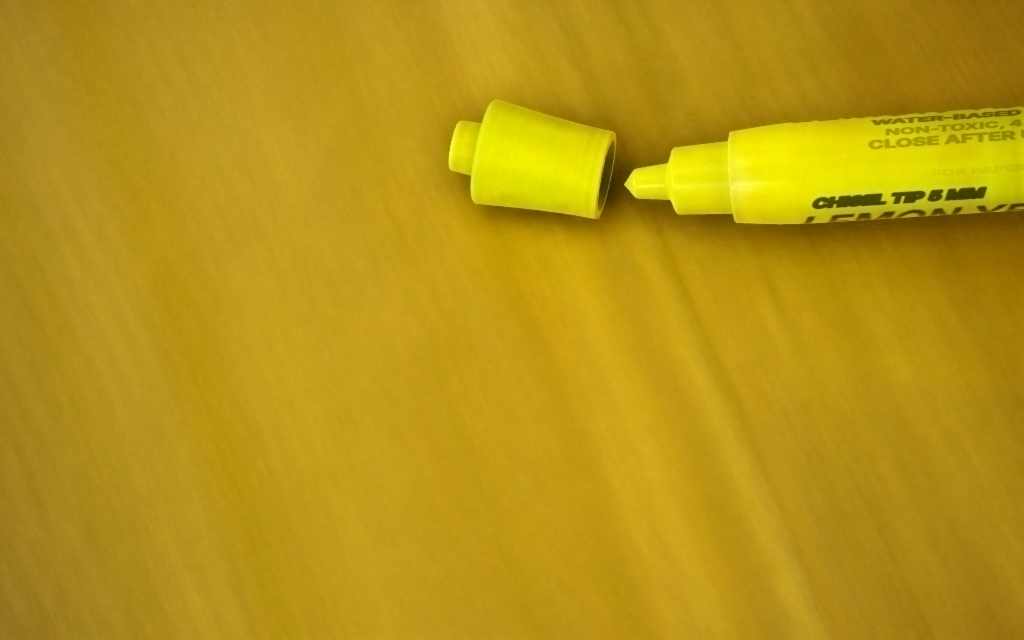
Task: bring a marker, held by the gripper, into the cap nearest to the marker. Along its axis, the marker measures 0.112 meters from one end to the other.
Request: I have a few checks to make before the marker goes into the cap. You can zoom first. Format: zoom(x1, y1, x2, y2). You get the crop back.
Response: zoom(550, 60, 820, 330)
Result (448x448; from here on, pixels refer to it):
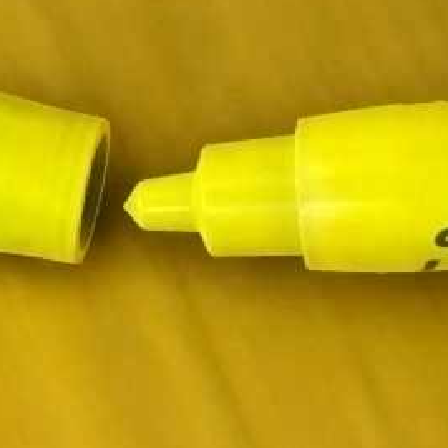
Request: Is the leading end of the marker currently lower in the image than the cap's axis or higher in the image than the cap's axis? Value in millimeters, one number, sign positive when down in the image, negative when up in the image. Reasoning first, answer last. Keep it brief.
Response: Leading end at [122, 206], cap at [93, 191]
Gap along the axis ≈ 3.9 mm
Pushed straight in, it lands at [87, 199]
Its miss has a component of 8.6 px down in the image
Scale that way ≈ 9.48 px/mm
Offset = 8.6 / 9.48 = 0.9 mm
So: 0.9
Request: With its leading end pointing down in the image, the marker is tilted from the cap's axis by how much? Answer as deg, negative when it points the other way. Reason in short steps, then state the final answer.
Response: Leading end at [122, 206]
30 mm back along its center line: [407, 187]
If it were straight, that would be at [402, 262]
The difference has a component of 74.7 px up in the image
At about 9.59 px/mm, that's 74.7 / 9.59 = 7.8 mm
Its back end leans asin(7.8 / 30) = 15° that way, so its leading end points down in the image
So: 15
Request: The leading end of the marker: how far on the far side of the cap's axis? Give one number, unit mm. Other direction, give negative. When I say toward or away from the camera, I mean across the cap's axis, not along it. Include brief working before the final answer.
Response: Leading end at [122, 206], cap at [93, 191]
Gap along the axis ≈ 3.9 mm
Pushed straight in, it lands at [87, 199]
Its miss has a component of 4.5 px toward the camera
Scale that way ≈ 1.15 px/mm
Offset = 4.5 / 1.15 = 3.9 mm
So: -3.9
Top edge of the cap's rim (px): [105, 132]
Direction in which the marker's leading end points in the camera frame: [-0.99, 0.06, 0.16]
